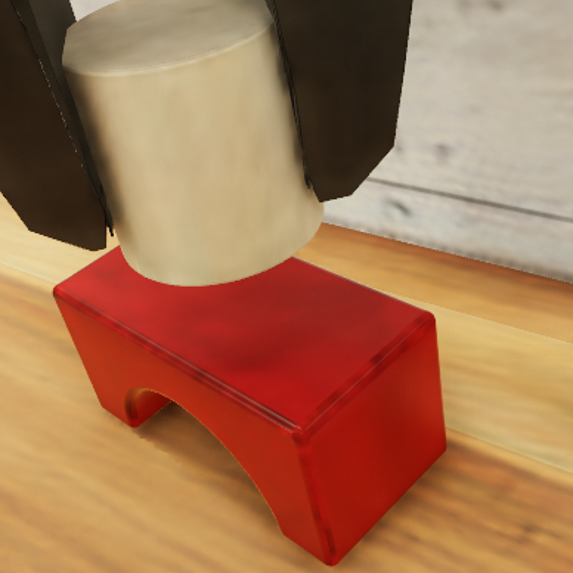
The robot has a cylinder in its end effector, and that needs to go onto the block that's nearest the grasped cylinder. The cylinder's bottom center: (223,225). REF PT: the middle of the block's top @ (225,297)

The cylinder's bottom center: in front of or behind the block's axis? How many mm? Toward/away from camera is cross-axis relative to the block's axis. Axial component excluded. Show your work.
Bottom at (223,225), block at (225,297)
Gap along the axis ≈ 16.7 mm
Pushed straight on, it lands at (247,318)
Its miss has a component of 25.6 px toward the viewer
Scale that way ≈ 3.86 px/mm
Offset = 25.6 / 3.86 = 6.6 mm
So: 6.6 mm in front

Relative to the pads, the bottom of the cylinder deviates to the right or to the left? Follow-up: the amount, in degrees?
0 deg
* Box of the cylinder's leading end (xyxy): [123, 173, 324, 288]
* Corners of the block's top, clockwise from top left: (45,287), (175,204), (439,310), (299,437)
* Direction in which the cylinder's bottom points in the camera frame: [0.18, 0.78, 0.60]
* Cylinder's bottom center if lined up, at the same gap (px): (200,207)
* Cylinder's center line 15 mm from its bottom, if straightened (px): (197,127)
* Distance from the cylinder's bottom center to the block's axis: 7.1 mm
